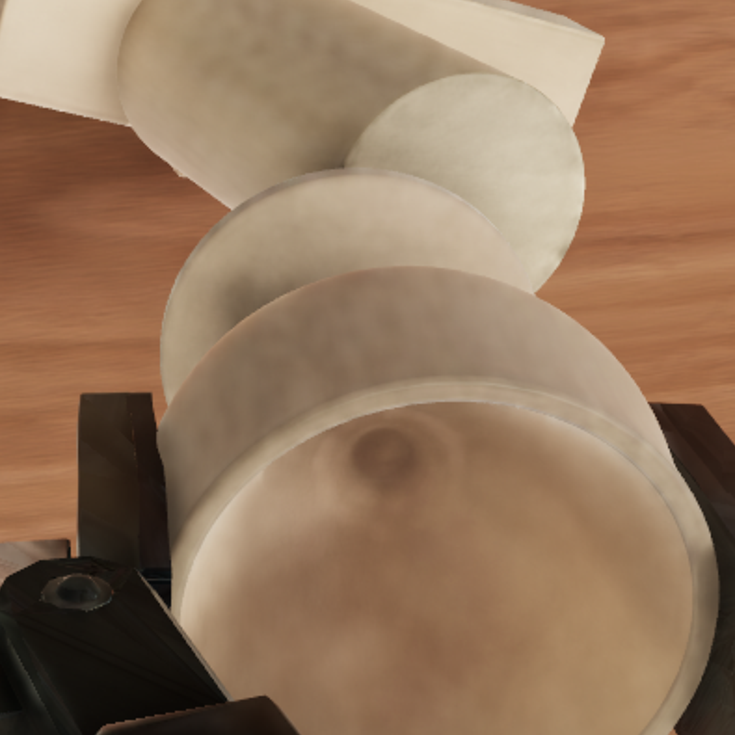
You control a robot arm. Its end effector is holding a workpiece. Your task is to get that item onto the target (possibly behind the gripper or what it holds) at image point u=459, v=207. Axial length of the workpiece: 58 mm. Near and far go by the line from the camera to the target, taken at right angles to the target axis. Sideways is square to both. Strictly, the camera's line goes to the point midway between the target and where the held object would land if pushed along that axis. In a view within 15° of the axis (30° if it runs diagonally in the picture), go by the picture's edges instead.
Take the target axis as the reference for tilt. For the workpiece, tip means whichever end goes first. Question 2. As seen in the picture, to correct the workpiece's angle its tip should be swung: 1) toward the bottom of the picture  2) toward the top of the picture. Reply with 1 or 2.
1
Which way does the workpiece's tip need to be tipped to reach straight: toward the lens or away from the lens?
Toward the lens, by 8°.
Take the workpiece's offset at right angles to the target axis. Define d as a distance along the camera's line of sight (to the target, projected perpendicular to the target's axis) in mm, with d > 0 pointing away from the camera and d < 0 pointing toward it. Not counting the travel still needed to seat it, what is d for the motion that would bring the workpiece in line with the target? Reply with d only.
3.0
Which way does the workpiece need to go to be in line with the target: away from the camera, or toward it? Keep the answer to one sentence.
It needs to go away from the camera.
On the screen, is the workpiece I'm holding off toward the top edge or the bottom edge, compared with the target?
bottom
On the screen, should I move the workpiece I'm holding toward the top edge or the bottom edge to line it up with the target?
top
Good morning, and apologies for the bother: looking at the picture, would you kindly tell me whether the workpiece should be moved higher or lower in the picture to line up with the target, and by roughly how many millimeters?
Higher, by 19.4 mm
